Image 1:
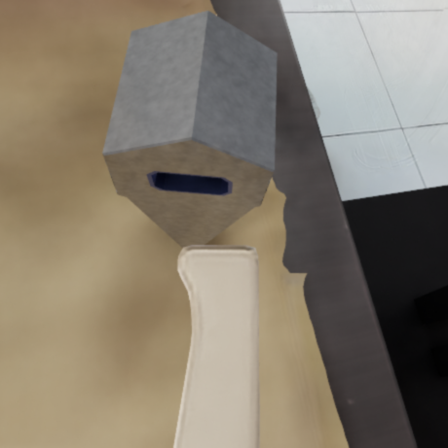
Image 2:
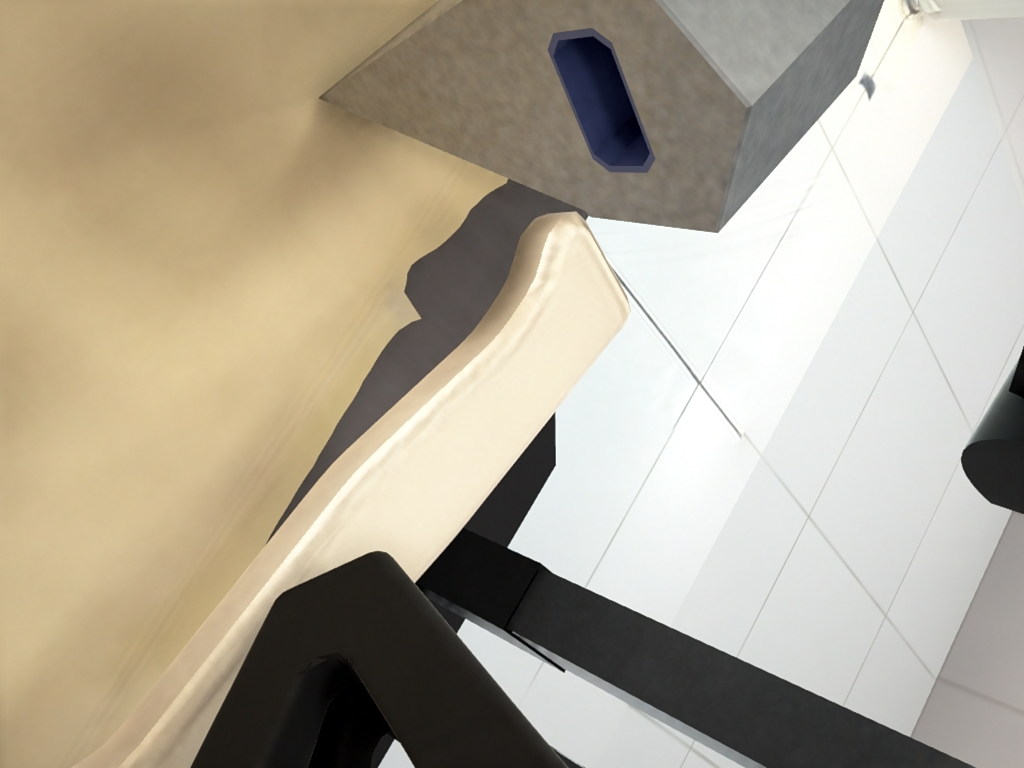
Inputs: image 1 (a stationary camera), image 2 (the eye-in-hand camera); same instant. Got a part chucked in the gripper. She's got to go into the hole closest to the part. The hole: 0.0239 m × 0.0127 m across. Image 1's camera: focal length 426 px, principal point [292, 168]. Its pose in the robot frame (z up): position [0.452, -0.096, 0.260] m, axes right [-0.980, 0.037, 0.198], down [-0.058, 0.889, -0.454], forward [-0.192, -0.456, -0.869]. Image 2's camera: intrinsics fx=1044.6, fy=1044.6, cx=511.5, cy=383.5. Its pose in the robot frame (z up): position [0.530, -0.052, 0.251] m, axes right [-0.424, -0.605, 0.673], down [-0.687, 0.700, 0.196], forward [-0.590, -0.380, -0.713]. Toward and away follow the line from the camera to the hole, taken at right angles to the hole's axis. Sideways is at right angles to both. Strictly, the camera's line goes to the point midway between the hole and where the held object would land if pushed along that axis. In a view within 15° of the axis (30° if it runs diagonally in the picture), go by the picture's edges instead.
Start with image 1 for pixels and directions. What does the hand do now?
Twist the part 5.0 deg clockwise, as seen from its back end. Move the part 10.3 mm to the left and 12.5 mm further from the camera. Then slide it straight in.
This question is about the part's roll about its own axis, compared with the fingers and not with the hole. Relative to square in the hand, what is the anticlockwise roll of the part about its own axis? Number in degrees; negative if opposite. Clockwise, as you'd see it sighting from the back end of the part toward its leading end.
7.2
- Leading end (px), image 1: [220, 248]
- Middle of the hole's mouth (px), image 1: [191, 184]
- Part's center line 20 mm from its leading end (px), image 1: [216, 326]
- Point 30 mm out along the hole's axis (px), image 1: [179, 279]
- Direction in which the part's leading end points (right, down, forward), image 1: [-0.03, -0.88, 0.48]
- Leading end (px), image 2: [593, 259]
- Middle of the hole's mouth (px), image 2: [601, 104]
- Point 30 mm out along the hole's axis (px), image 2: [482, 219]
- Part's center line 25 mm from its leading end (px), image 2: [490, 376]
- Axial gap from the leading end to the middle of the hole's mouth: 24.0 mm
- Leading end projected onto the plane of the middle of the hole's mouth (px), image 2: [683, 163]
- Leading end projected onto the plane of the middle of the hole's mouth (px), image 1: [227, 169]
